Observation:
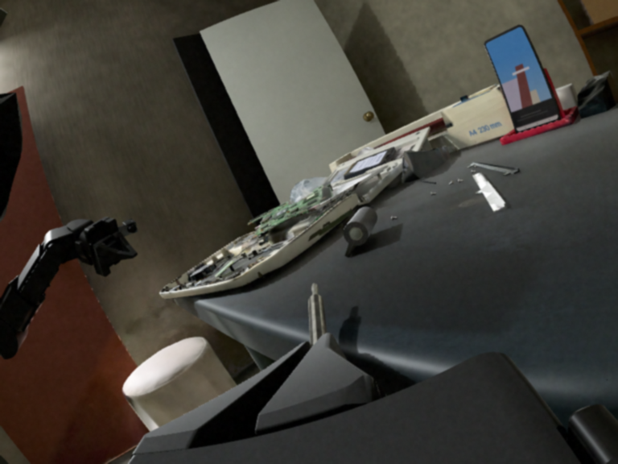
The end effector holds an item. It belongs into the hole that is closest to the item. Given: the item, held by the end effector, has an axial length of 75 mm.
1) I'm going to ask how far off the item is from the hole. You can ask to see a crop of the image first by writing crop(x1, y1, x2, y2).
crop(260, 200, 380, 320)
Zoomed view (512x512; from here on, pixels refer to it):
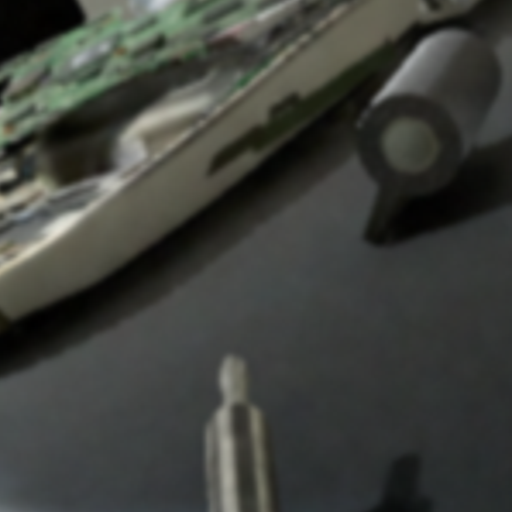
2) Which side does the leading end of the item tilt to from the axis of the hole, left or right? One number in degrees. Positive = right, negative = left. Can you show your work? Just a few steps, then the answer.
Leading end at (232, 359)
20 mm back along its center line: (240, 456)
If it were straight, that would be at (171, 441)
The difference has a component of 65.7 px right
At about 8.98 px/mm, that's 65.7 / 8.98 = 7.3 mm
Its back end leans asin(7.3 / 20) = 21° that way, so its leading end points left
Answer: -21
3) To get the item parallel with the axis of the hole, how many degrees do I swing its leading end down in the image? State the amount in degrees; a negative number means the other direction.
3
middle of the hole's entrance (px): (408, 145)
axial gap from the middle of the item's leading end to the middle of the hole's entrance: 82.6 mm
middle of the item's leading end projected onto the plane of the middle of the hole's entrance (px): (387, 145)
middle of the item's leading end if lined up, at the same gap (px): (262, 361)
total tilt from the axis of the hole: 22°
